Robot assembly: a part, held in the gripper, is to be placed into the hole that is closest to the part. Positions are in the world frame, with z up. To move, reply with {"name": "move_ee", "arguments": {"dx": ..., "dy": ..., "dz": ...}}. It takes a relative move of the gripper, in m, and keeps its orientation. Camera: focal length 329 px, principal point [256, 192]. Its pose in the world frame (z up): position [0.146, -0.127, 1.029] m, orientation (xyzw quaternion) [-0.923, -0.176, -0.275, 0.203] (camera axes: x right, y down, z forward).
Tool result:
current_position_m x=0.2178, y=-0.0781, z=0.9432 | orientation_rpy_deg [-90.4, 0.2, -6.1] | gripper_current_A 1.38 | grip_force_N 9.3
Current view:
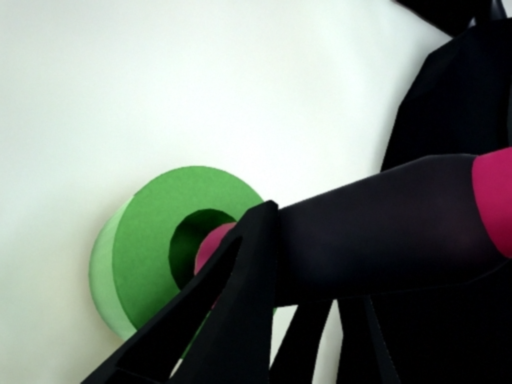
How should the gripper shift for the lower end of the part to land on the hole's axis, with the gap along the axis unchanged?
{"name": "move_ee", "arguments": {"dx": -0.0101, "dy": 0.0034, "dz": 0.0000}}
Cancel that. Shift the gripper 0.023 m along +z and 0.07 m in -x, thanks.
{"name": "move_ee", "arguments": {"dx": -0.0700, "dy": 0.0000, "dz": 0.0230}}
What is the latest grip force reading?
9.3 N
